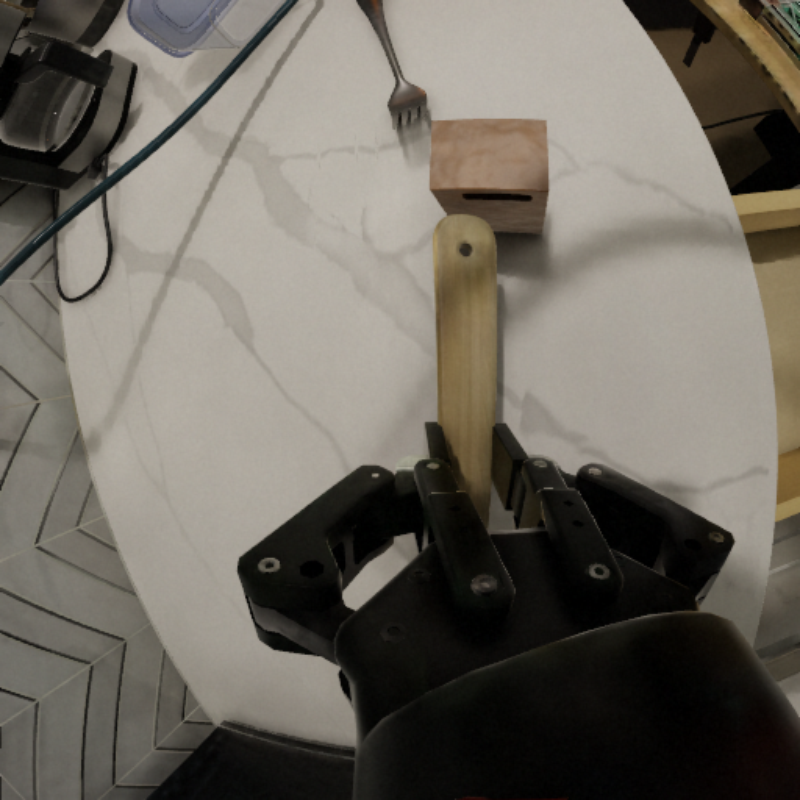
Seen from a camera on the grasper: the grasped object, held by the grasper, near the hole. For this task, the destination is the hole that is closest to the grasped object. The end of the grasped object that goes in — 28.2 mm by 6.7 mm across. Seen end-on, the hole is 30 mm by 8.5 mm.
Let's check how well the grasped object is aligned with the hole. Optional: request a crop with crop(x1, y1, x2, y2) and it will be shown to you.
crop(330, 80, 650, 400)
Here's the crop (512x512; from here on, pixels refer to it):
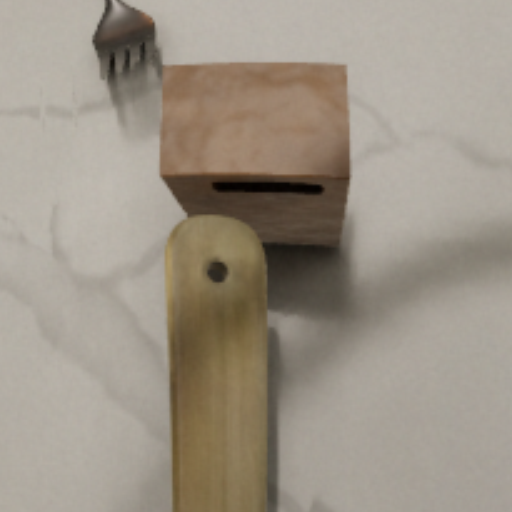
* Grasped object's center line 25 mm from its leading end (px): [216, 299]
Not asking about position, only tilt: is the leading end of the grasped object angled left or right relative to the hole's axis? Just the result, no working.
Left
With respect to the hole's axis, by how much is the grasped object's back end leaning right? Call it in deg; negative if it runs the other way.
4
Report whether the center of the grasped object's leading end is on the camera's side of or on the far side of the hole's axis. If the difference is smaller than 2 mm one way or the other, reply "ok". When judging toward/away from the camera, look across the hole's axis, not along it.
Far side
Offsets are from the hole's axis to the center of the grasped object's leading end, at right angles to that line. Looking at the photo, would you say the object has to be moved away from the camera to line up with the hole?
No
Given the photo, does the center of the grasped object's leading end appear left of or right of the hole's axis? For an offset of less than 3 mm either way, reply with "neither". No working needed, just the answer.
Left
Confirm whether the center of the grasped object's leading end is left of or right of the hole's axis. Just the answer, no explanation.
Left
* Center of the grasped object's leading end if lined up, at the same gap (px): [267, 209]
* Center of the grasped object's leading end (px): [213, 217]
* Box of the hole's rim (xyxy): [211, 181, 323, 194]
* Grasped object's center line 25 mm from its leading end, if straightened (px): [210, 302]
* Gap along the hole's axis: 6.4 mm
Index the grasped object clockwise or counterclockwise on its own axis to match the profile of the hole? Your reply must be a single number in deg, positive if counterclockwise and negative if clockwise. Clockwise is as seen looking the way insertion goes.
19
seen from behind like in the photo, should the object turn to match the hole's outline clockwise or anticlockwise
anticlockwise
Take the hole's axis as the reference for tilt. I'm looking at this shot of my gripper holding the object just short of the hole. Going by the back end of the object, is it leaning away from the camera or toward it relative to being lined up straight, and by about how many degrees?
Toward the camera, 6°
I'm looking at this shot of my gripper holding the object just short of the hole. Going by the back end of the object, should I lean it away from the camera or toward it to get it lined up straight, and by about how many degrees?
Away from the camera, 6°
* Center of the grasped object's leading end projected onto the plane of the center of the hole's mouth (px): [214, 196]
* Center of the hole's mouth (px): [267, 187]
